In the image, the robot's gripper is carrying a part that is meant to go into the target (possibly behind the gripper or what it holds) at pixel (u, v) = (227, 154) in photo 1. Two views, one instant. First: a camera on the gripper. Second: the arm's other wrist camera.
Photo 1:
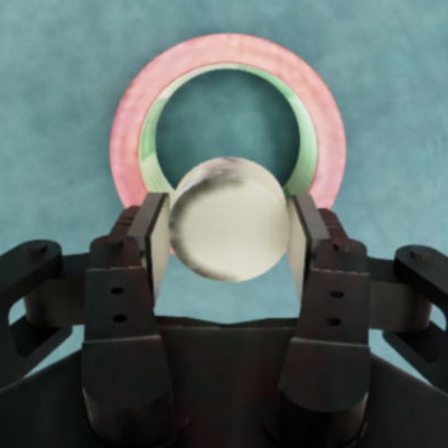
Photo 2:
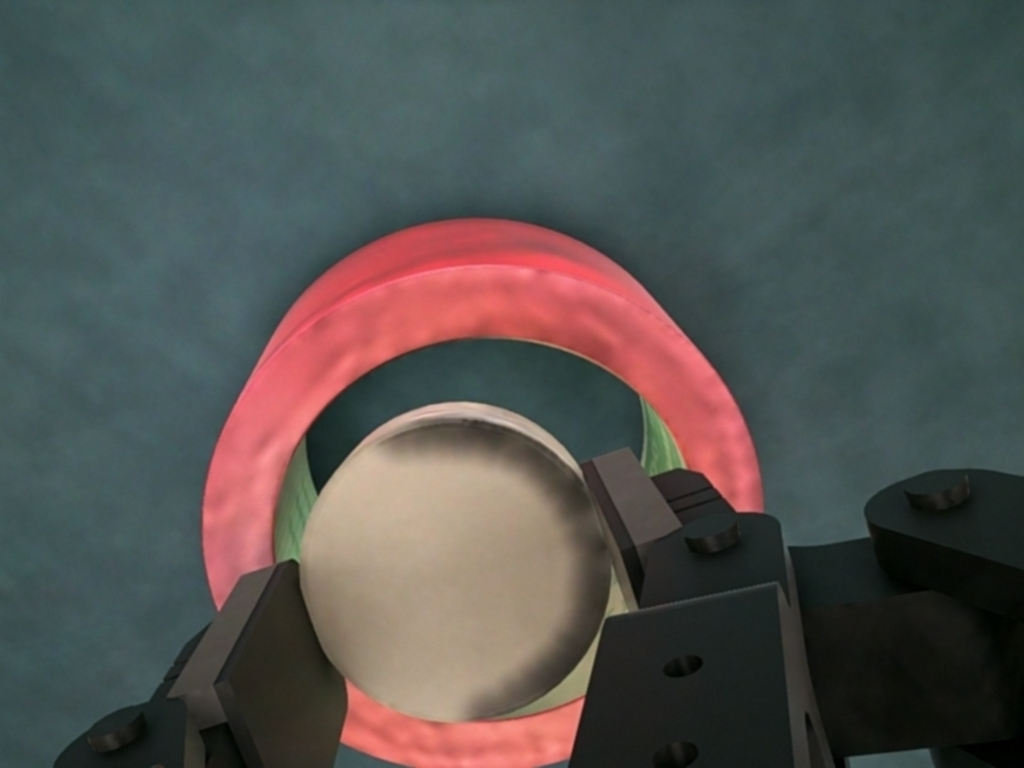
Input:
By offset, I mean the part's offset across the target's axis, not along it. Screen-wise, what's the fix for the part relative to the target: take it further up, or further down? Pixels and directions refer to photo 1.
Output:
Take it further up on the screen.
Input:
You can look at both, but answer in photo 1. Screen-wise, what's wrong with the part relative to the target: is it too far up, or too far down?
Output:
It's too far down on the screen.
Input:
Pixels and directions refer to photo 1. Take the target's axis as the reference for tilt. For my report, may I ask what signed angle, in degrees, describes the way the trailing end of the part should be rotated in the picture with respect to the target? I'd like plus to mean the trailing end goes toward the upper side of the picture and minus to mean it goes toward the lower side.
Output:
+13.0°
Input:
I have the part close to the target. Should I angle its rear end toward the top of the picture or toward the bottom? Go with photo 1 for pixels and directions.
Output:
Top
